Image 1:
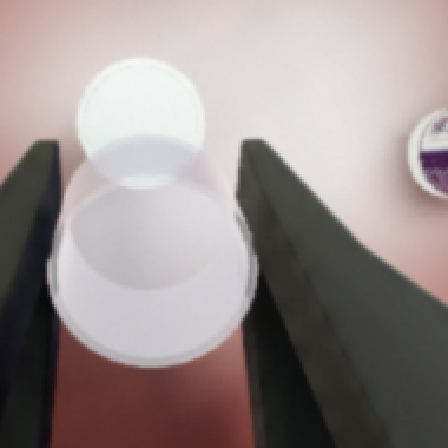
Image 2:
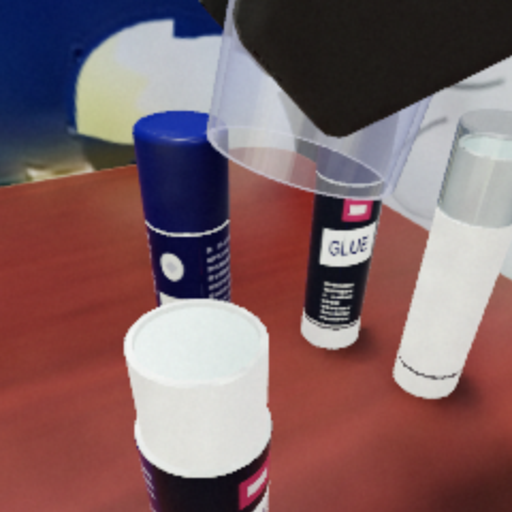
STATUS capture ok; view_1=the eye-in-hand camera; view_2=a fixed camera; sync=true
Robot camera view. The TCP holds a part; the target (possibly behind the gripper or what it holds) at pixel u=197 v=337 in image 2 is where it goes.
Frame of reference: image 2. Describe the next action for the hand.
Tilt the part's rear end 13° to the left and 5° toward the viewer, pivoting on its leading end. Move the part 15 mm to the left and 4 mm toward the viewer. Then push it straight on.
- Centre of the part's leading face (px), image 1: [148, 217]
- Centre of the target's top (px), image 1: [140, 121]
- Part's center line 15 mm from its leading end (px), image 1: [151, 250]
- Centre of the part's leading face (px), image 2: [301, 159]
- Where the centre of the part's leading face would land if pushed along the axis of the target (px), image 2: [289, 321]
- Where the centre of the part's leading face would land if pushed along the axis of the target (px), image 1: [150, 209]

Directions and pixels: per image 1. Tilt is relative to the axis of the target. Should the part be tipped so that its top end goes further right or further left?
left

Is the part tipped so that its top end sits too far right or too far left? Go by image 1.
right

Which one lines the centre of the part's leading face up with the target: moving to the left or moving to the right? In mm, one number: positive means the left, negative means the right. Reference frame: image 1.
+2
